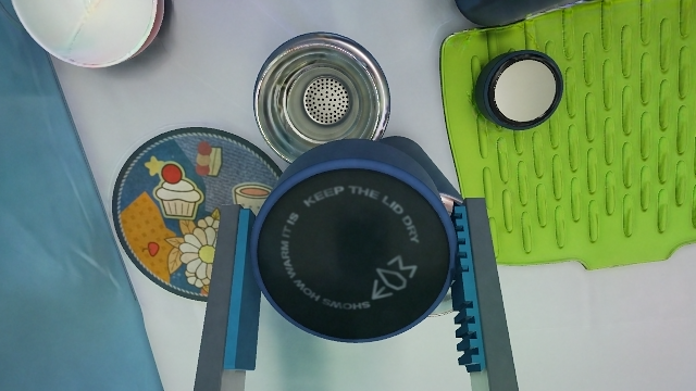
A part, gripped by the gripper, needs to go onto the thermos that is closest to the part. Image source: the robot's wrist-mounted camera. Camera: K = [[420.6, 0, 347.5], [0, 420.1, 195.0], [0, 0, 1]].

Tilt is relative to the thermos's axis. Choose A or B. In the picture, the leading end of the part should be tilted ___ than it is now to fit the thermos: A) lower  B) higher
A

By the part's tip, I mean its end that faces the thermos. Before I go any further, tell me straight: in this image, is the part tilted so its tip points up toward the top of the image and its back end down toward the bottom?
Yes

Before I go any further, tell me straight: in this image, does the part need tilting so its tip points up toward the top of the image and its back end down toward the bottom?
No

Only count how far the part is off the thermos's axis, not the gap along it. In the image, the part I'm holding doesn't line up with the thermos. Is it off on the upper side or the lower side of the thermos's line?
lower

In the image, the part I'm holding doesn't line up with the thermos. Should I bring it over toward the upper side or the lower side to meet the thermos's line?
upper

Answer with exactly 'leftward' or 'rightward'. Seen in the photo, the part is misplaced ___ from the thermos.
rightward

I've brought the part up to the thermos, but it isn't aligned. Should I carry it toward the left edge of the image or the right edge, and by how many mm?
The left edge, 16 mm
